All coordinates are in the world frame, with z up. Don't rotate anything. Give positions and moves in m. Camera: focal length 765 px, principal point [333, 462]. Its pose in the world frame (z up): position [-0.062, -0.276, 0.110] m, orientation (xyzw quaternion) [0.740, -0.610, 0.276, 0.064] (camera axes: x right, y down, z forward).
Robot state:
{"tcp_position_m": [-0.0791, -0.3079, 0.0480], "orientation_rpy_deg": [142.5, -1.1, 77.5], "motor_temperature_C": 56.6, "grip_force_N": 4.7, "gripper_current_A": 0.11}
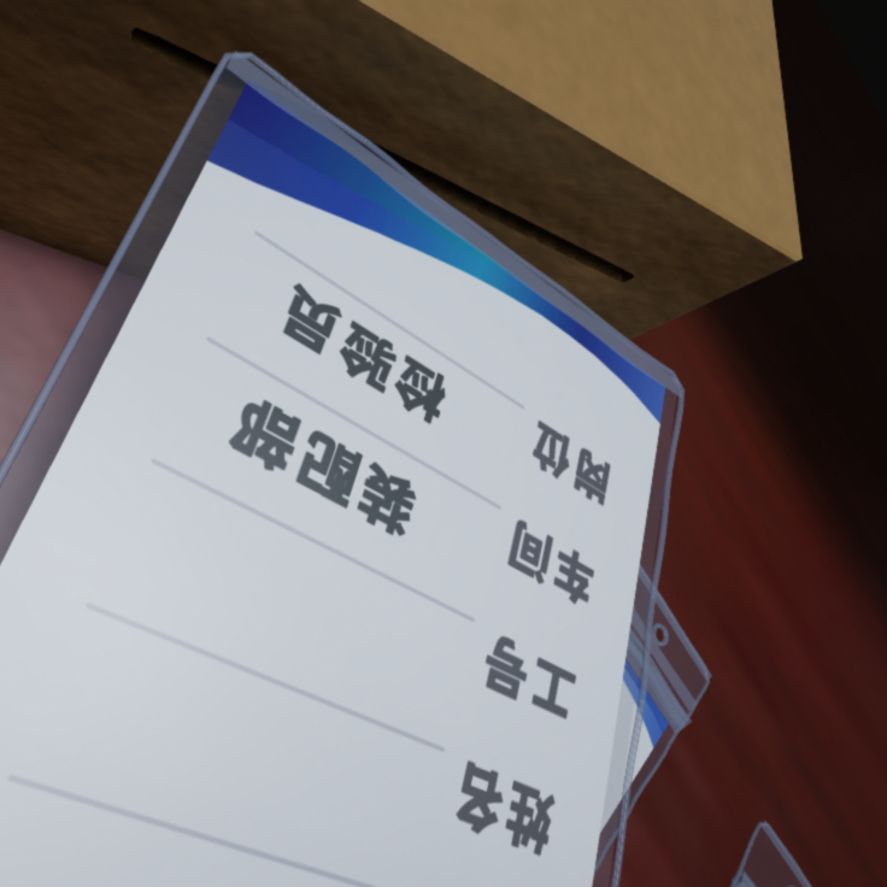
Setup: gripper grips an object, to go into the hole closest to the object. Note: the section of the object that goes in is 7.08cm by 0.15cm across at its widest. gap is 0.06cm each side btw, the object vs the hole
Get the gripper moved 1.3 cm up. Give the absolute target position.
[-0.0791, -0.3079, 0.0610]

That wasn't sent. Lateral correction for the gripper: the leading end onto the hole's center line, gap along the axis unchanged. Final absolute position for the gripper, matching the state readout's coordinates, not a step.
[-0.0791, -0.3004, 0.0440]
